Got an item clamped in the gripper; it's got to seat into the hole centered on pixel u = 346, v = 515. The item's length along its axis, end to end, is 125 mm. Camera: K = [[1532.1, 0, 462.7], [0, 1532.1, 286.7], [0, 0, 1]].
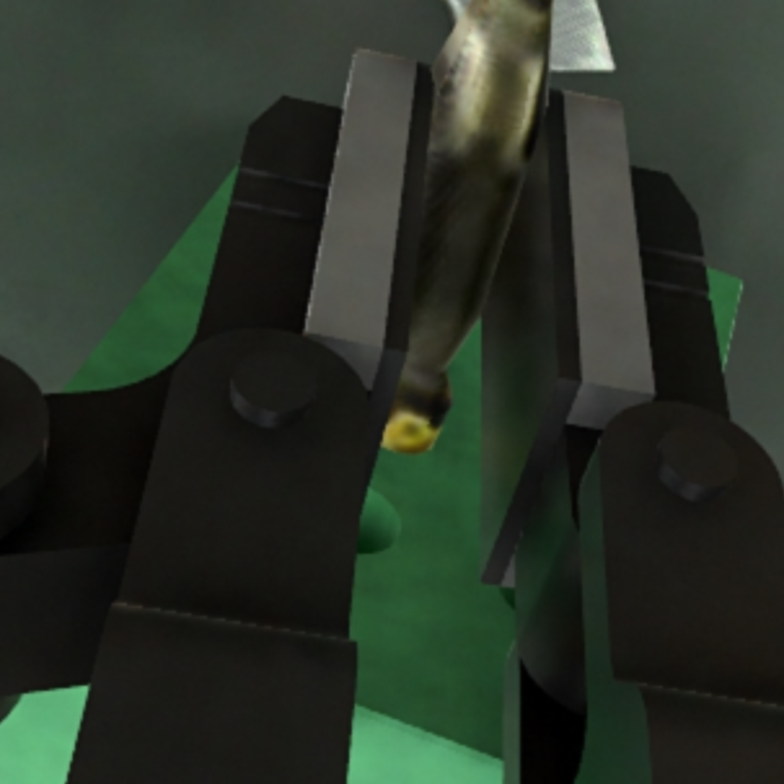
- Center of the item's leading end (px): (391, 430)
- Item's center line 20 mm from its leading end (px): (435, 277)
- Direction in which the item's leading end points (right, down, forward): [-0.22, 0.74, 0.64]
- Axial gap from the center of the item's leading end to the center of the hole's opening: 5 mm
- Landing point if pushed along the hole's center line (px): (382, 464)
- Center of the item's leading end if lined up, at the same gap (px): (355, 480)

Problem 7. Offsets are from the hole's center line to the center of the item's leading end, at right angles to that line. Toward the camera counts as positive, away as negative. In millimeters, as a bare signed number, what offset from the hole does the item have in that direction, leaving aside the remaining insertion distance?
-8

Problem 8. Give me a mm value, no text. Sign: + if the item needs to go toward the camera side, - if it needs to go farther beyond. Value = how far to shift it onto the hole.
8

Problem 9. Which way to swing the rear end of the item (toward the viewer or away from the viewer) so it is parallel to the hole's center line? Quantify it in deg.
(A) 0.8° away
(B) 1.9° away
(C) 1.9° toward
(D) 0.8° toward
B
